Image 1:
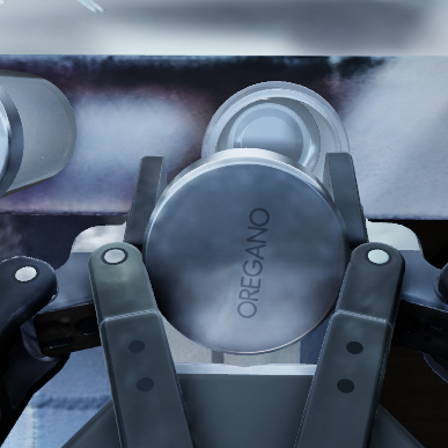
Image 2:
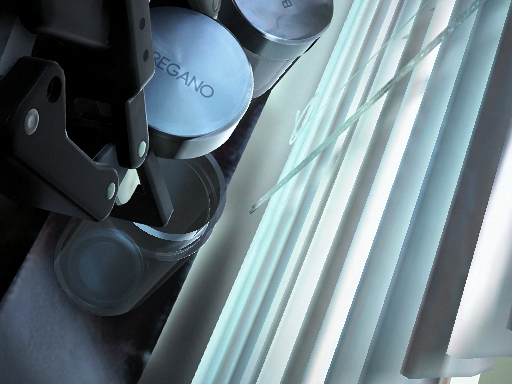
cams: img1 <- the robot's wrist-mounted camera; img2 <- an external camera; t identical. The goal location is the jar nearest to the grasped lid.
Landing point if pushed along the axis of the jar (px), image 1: (245, 220)
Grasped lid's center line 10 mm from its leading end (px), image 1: (245, 256)
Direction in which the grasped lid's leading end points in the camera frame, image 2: [-0.30, 0.41, 0.86]
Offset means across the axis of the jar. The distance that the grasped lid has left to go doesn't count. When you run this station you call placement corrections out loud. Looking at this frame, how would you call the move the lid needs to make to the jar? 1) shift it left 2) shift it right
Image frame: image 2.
2
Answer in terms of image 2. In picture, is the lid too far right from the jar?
No
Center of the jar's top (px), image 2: (171, 184)
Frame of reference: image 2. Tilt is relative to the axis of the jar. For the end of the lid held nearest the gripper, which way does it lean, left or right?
left
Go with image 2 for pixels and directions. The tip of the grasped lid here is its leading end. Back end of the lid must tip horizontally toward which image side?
Right
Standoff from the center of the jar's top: 33.9 mm
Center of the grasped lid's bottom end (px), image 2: (169, 92)
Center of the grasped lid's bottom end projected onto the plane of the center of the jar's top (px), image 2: (137, 140)
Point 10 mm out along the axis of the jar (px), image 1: (278, 164)
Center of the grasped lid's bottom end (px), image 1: (245, 243)
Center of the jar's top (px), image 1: (277, 161)
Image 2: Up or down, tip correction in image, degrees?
Up 1.6°
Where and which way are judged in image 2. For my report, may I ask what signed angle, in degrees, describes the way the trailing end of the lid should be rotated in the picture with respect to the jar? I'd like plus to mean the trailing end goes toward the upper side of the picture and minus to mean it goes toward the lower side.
-1.6°
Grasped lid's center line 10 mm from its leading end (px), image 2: (176, 75)
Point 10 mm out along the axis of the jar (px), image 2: (181, 172)
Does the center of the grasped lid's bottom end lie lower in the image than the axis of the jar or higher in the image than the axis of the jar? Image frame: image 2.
Higher
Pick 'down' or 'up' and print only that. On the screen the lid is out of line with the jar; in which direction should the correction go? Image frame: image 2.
down
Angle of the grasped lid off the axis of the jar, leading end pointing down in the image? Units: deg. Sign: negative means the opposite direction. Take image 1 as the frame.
-5.1
